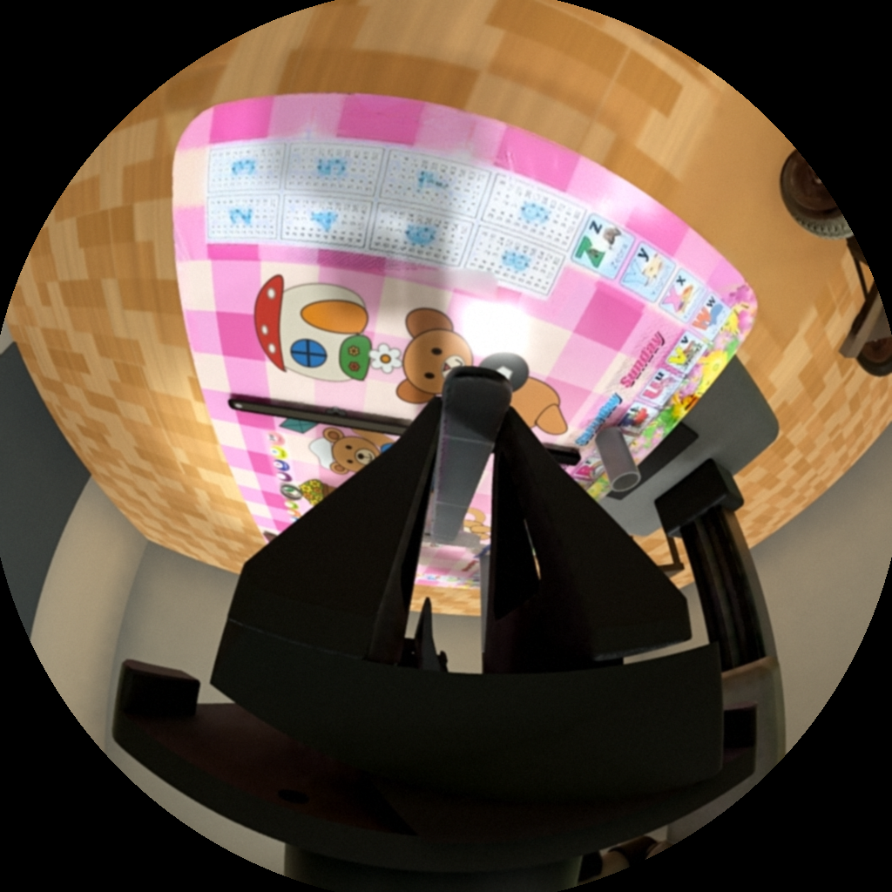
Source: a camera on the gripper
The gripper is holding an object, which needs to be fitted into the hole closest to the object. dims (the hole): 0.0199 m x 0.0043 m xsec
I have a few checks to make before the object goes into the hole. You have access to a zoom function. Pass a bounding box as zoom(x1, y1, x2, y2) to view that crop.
zoom(390, 500, 490, 600)
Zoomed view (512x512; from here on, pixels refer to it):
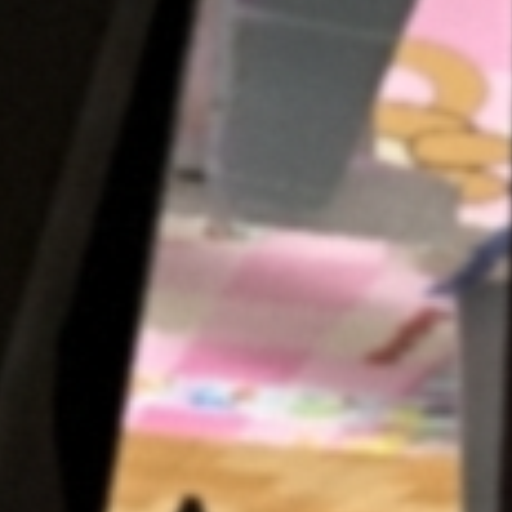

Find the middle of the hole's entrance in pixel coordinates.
(235, 189)

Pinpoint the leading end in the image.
(265, 198)

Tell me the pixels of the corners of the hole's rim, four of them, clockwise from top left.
(173, 166), (301, 184), (297, 211), (169, 194)

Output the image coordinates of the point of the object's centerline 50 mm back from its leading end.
(288, 104)

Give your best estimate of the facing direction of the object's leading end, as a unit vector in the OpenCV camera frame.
[-0.07, 0.50, 0.86]

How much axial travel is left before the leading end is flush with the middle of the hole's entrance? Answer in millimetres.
Hard to tell from nearly end-on: probably 0 to 24 mm. A side view would help.

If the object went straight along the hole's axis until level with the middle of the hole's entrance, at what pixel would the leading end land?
(263, 197)

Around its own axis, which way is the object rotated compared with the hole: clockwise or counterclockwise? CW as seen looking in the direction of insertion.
Clockwise

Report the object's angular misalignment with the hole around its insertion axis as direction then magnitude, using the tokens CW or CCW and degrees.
CW 5

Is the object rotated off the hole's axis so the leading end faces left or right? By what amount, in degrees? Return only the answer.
Right, 8°

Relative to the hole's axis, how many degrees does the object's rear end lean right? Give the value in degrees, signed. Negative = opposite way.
-8

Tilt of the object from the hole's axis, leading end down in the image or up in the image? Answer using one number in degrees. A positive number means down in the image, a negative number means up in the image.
19

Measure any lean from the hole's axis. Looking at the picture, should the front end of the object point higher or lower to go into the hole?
higher

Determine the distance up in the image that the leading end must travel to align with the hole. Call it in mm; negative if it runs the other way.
1.3

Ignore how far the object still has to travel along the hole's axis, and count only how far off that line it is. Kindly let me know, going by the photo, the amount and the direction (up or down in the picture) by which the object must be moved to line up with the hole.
Up, 1.3 mm
